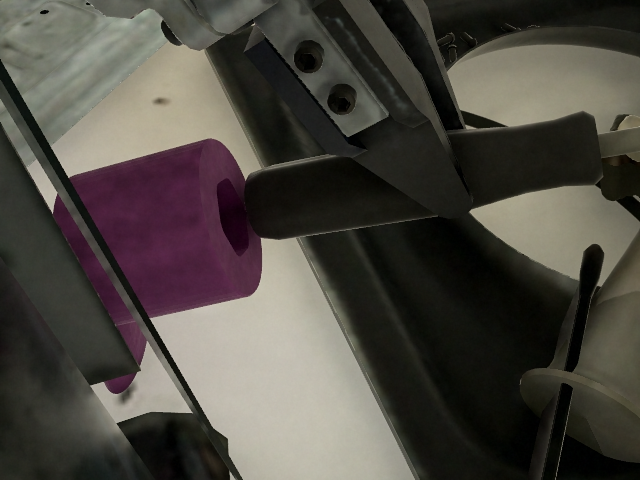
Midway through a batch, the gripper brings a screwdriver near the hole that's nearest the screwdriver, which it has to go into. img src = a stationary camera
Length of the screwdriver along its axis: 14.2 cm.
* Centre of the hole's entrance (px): [233, 216]
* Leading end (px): [253, 206]
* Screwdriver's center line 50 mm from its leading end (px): [456, 171]
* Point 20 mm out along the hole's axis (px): [314, 196]
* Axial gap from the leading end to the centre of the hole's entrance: 3 mm
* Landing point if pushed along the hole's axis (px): [242, 208]

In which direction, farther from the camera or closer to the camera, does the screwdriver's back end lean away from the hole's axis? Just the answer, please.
Closer

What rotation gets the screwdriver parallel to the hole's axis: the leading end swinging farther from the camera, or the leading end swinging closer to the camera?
Closer

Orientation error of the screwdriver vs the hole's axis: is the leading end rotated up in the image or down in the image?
Up

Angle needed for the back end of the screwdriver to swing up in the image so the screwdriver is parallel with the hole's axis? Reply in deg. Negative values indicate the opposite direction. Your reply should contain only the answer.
3.8

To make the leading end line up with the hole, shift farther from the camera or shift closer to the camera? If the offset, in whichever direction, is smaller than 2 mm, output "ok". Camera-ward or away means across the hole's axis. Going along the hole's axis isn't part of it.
Closer

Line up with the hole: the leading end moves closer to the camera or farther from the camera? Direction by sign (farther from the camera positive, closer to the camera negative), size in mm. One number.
-9
